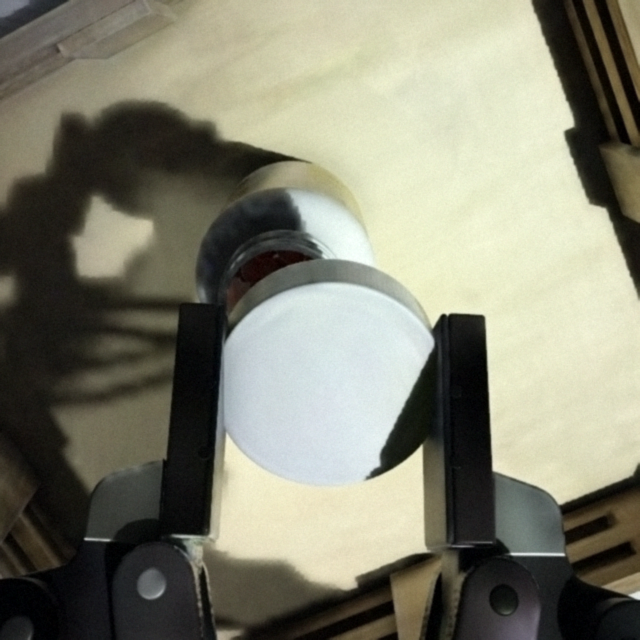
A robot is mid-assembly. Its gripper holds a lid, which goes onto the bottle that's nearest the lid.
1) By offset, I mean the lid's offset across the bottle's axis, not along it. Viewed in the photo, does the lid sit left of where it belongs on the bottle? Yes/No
No
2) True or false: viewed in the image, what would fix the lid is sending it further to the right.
False
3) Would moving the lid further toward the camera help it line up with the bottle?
No
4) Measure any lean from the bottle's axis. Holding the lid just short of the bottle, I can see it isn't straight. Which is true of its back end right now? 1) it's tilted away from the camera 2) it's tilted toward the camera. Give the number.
1
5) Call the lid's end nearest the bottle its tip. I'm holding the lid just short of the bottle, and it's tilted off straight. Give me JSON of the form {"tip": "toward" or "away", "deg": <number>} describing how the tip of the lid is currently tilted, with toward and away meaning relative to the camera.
{"tip": "toward", "deg": 5}
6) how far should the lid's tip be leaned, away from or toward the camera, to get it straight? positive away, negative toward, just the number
+5°
